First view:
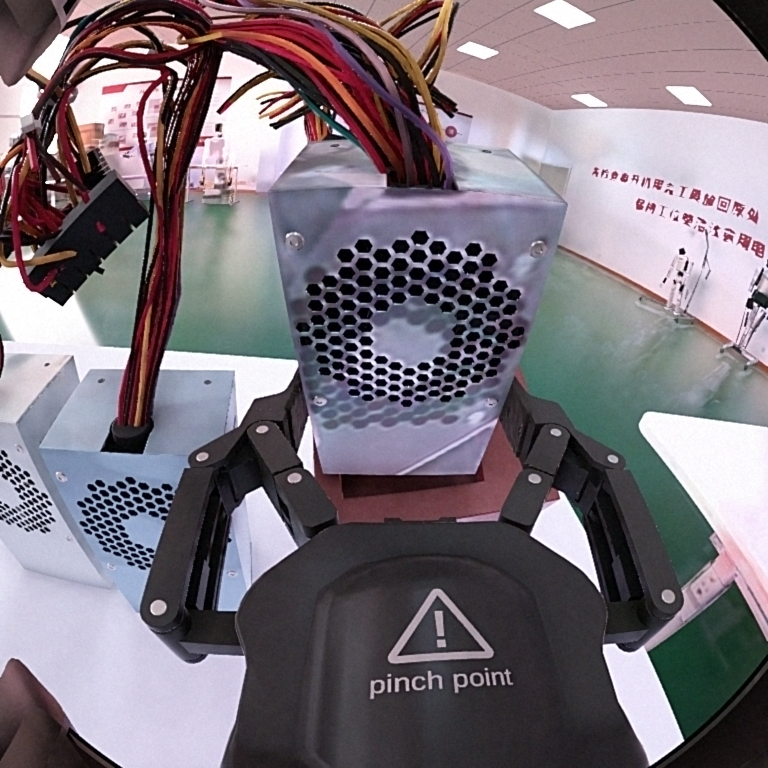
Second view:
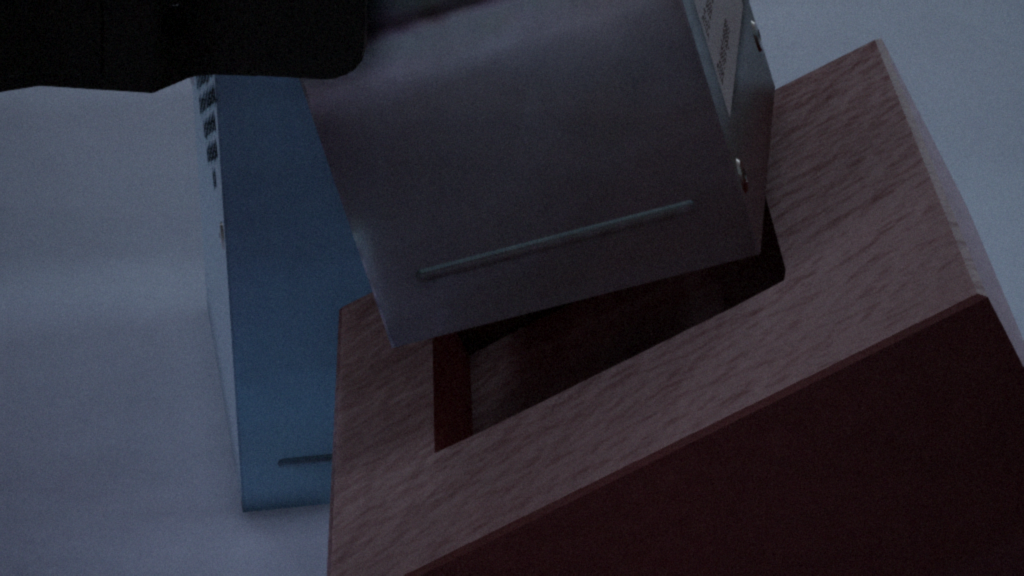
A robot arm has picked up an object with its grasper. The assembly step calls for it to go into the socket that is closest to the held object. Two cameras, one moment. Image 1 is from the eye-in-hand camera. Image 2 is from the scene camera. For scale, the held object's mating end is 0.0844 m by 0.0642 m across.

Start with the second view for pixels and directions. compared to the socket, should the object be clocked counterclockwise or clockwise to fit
counterclockwise
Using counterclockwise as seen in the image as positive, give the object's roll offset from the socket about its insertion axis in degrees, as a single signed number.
-7
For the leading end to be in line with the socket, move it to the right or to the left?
Left
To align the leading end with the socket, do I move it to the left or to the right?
Left
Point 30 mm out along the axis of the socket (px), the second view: [519, 136]
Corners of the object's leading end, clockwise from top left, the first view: [333, 385], [461, 387], [475, 473], [323, 473]
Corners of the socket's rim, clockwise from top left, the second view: [431, 286], [746, 128], [788, 279], [434, 454]
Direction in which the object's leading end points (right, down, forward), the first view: [-0.01, 0.67, 0.75]
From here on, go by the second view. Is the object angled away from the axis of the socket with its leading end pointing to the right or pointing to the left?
Left
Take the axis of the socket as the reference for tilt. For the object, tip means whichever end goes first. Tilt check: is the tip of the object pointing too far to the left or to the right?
left
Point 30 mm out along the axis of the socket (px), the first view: [411, 417]
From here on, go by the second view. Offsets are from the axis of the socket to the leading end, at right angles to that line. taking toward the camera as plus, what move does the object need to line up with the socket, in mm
+5 mm
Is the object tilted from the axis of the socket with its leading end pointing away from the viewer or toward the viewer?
Away
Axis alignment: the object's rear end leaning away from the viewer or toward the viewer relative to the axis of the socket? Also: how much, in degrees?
2 degrees toward
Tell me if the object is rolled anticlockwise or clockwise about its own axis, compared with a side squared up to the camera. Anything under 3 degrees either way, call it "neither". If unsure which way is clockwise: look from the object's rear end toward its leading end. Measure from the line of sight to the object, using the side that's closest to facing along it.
Clockwise
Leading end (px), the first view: [398, 427]
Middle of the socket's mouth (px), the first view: [407, 439]
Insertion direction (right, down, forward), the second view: [0.46, 0.84, 0.30]
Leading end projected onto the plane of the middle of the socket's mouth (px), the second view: [619, 262]
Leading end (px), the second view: [592, 212]
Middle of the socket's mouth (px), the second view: [598, 283]
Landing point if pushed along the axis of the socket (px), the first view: [397, 434]
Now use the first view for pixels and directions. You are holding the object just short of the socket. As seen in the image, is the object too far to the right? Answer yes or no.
No
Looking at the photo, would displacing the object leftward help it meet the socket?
No
